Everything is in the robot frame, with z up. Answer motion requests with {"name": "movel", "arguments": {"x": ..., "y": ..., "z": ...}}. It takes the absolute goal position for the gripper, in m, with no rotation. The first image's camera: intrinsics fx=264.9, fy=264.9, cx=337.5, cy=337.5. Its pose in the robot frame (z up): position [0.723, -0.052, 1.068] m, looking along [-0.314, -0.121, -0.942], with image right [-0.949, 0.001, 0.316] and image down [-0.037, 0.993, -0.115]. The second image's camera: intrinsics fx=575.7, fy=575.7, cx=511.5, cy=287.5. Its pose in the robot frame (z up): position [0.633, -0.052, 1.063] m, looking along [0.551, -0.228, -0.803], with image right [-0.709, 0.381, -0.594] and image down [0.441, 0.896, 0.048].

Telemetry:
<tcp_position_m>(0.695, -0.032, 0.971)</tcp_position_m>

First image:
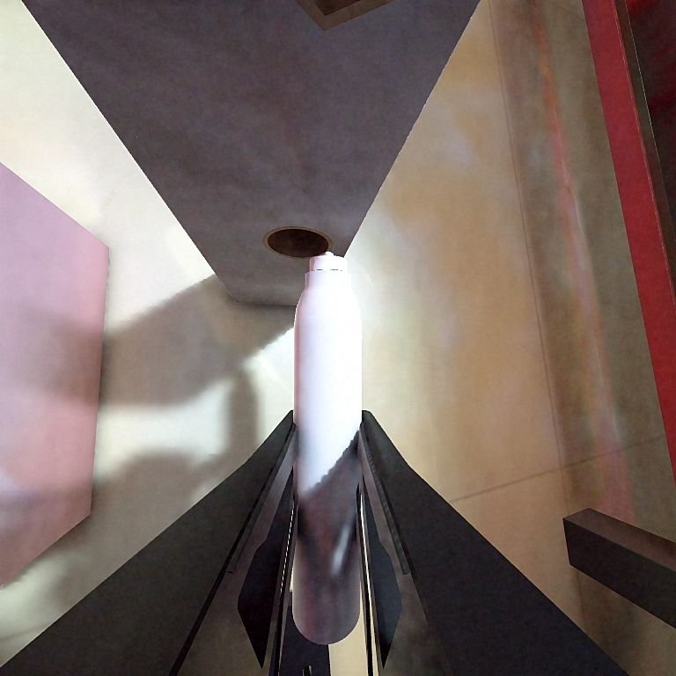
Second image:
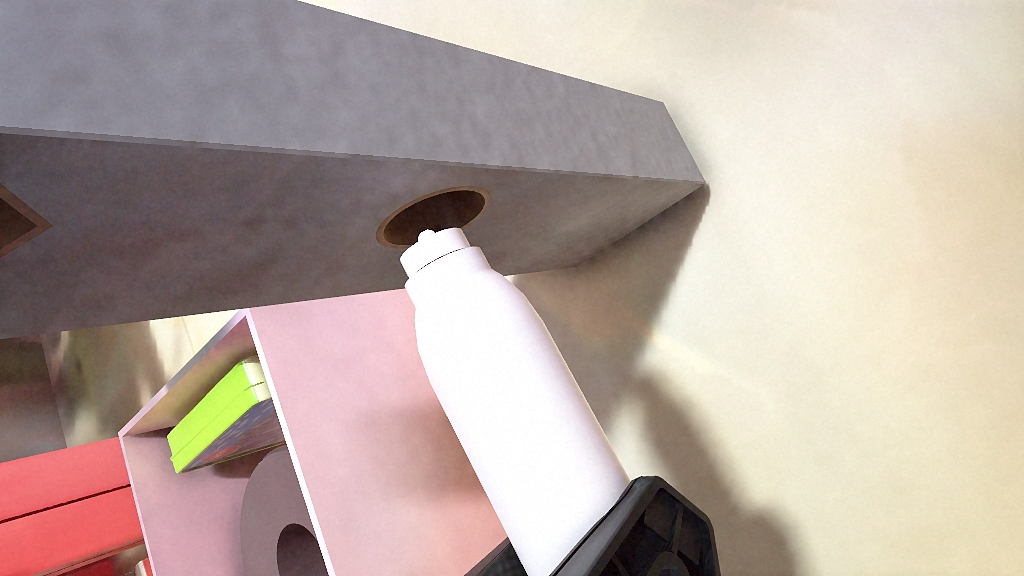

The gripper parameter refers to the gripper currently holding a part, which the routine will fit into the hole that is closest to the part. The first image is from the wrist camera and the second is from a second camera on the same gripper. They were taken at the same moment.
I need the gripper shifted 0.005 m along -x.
{"name": "movel", "arguments": {"x": 0.690, "y": -0.032, "z": 0.971}}
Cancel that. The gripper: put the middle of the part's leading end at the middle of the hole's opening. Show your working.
Now at (0.695, -0.032, 0.971)
Move by (0.008, -0.008, -0.014)
x: 0.695 + 0.008 = 0.703
y: -0.032 - 0.008 = -0.040
z: 0.971 - 0.014 = 0.957
So: {"name": "movel", "arguments": {"x": 0.703, "y": -0.040, "z": 0.957}}
